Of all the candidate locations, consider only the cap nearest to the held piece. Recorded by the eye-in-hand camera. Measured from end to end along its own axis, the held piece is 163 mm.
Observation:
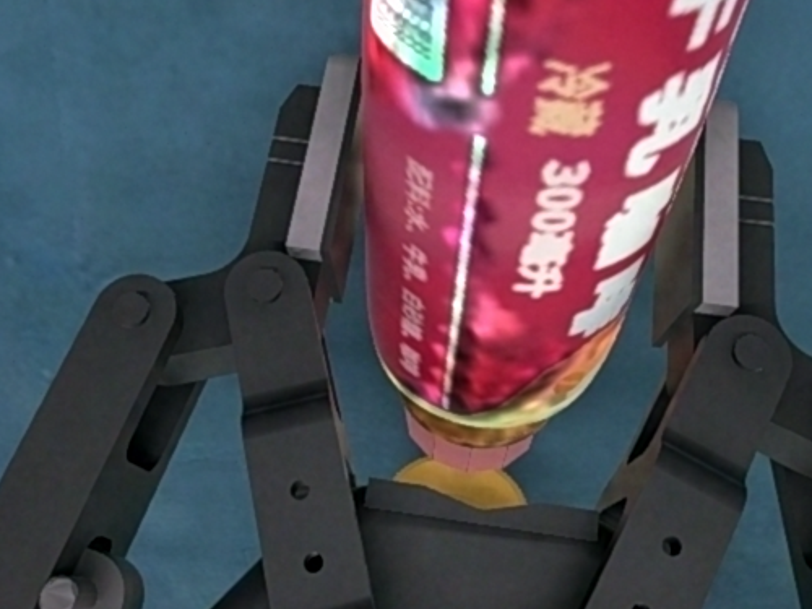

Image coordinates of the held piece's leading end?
(470, 413)
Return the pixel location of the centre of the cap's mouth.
(456, 505)
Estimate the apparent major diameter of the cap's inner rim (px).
130
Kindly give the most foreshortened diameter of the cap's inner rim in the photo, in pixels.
100
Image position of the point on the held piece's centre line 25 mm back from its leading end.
(481, 353)
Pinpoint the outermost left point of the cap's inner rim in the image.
(392, 494)
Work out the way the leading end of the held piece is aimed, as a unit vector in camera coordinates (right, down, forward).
[-0.05, 0.64, 0.77]
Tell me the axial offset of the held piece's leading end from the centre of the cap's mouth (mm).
30
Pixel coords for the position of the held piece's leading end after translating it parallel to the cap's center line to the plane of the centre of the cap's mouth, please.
(458, 496)
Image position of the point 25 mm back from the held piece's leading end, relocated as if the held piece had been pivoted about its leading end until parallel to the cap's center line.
(482, 332)
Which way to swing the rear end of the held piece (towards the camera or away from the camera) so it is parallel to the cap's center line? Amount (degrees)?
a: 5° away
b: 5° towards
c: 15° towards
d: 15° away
d
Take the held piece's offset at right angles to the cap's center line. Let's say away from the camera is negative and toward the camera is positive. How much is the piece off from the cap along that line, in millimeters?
-3 mm
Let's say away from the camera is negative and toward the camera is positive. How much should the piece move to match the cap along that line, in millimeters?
+3 mm
